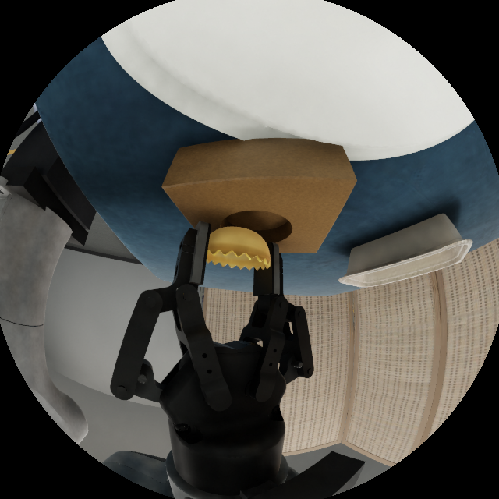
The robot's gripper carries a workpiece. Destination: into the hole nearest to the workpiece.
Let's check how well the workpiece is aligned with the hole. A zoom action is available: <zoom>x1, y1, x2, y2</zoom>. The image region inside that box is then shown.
<zoom>160, 150, 330, 320</zoom>
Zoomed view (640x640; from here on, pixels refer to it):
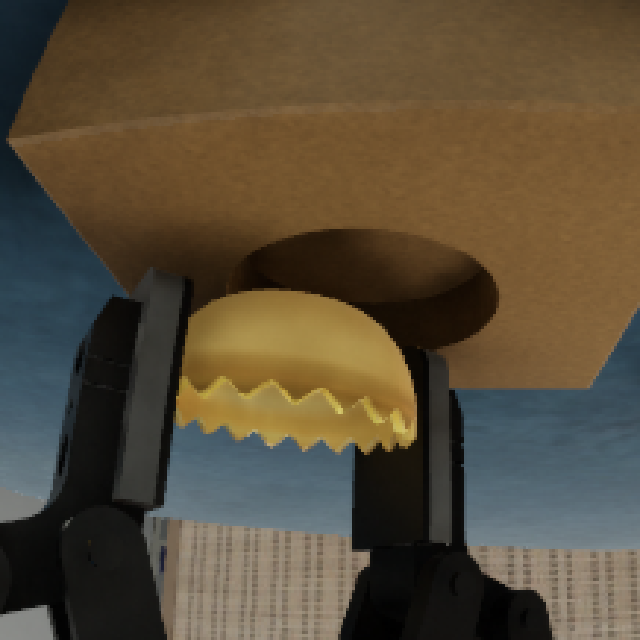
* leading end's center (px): (296, 313)
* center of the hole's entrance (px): (362, 304)
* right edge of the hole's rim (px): (495, 313)
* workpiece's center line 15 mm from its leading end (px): (285, 393)
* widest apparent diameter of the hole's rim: 272 px
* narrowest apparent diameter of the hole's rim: 129 px
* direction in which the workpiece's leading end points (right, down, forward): [0.11, -0.96, 0.26]
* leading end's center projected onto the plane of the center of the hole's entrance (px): (296, 303)
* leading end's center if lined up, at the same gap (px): (362, 314)
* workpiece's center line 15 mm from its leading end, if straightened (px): (289, 391)
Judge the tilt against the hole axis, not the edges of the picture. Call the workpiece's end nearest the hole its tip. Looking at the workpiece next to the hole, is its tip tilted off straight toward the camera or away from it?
Its tip is tilted off toward the camera.
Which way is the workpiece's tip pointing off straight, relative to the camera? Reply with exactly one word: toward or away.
toward
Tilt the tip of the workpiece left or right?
Left
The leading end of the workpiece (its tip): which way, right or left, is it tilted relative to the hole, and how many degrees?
Right, 3°
